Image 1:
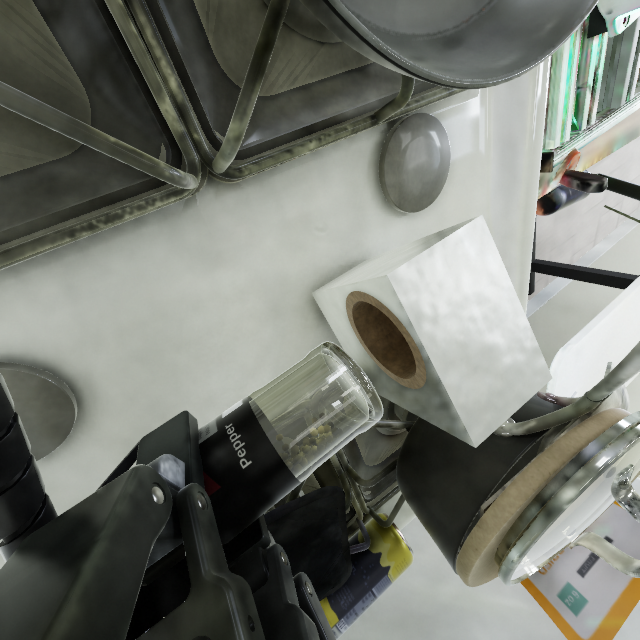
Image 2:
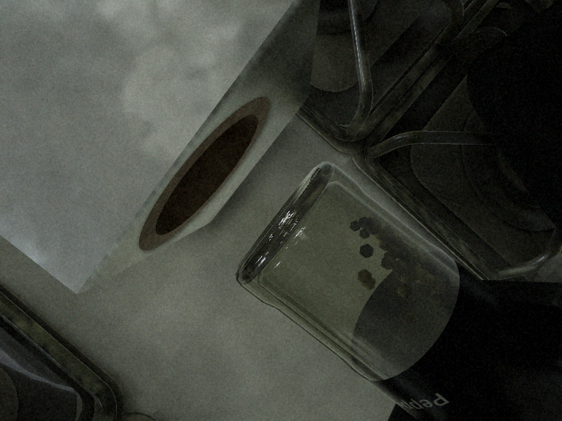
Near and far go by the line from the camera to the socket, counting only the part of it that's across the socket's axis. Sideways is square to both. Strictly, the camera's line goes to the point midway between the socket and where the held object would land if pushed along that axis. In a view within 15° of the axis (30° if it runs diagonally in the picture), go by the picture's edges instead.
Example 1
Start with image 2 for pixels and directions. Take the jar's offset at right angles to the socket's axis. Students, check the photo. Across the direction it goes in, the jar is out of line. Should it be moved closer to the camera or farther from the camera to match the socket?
Farther

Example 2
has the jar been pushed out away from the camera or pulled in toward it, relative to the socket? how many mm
pulled in toward the camera, 7.9 mm

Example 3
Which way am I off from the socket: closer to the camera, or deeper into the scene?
Closer to the camera.

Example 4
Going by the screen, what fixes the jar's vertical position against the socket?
Bring it lower
